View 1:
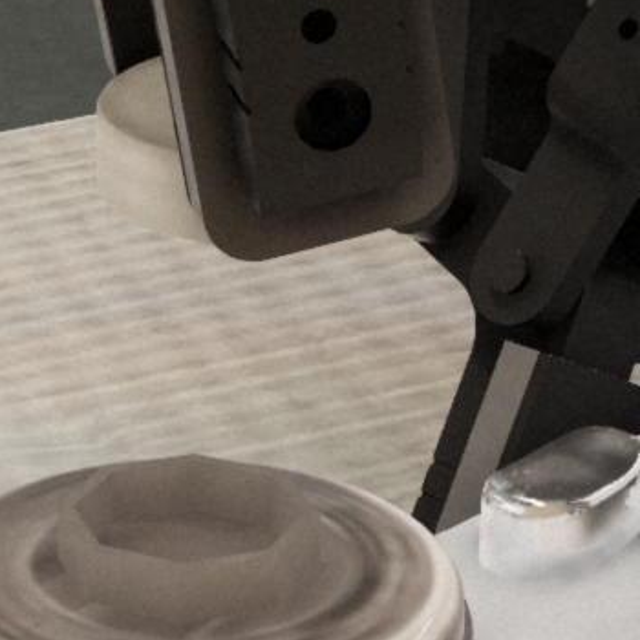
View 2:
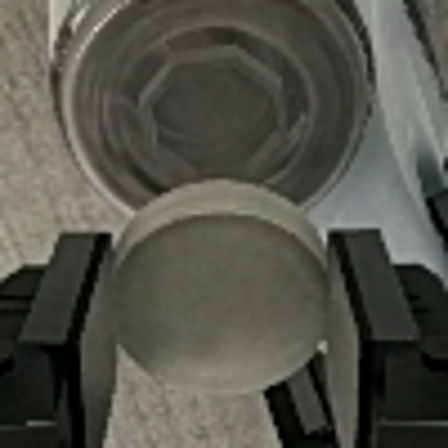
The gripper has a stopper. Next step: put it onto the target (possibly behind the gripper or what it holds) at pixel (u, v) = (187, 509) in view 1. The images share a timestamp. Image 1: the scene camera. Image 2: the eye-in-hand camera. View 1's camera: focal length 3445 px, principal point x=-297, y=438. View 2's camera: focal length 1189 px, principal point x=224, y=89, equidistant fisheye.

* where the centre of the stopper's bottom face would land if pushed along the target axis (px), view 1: x=258, y=502
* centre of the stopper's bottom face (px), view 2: x=220, y=276
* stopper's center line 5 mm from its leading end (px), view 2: x=220, y=296
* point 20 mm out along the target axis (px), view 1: x=188, y=318

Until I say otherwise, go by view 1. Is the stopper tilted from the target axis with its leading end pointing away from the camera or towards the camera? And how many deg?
away, 1 deg
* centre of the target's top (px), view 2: x=214, y=127

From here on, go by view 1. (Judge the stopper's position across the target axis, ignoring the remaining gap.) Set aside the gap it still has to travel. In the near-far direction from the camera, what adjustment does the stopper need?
Move it nearer the camera.

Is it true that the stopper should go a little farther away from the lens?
No
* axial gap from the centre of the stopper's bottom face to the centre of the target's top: 33.1 mm
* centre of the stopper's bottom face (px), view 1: x=263, y=180
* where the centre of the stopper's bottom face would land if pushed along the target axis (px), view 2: x=216, y=165
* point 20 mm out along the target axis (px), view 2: x=217, y=187

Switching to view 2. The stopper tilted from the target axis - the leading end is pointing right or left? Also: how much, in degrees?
right, 1 deg

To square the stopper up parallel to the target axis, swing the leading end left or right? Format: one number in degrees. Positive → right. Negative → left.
-1
